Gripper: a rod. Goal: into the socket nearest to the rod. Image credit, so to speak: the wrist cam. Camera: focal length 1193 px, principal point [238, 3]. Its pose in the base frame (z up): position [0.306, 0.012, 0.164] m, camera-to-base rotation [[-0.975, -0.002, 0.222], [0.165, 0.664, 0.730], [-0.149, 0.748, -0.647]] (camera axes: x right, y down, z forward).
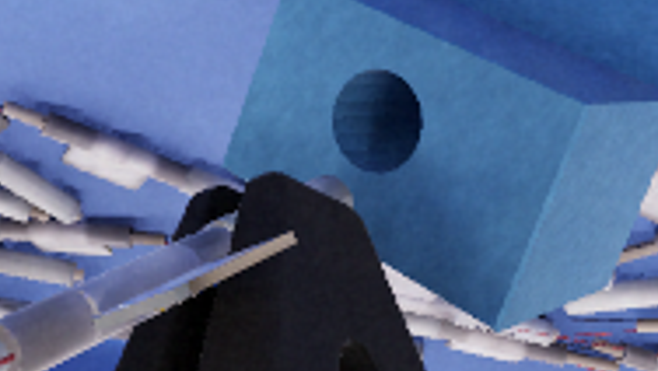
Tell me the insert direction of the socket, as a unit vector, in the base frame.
[-0.39, 0.72, -0.57]
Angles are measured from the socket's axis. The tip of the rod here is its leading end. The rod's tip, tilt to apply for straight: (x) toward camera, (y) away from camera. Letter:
x
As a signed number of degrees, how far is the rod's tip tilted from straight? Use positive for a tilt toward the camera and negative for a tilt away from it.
-3°
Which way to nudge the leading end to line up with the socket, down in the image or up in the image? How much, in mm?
Up, 7.6 mm
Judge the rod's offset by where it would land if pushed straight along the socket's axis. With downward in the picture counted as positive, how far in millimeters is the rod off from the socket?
+7.6 mm
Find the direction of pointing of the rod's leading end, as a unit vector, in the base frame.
[-0.33, 0.66, -0.68]
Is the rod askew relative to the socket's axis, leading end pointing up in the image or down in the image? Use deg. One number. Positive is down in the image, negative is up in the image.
-8
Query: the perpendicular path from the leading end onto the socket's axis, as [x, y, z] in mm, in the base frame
[0.0, -4.7, -6.0]
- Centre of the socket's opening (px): [376, 121]
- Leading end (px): [330, 200]
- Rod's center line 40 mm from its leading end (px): [74, 318]
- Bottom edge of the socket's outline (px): [382, 173]
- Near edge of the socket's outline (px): [422, 115]
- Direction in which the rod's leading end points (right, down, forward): [0.53, -0.07, 0.85]
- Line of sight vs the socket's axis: 30°
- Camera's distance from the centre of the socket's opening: 12.9 cm
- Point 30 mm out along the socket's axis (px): [204, 130]
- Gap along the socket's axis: 9.1 mm
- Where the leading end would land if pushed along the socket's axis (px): [375, 193]
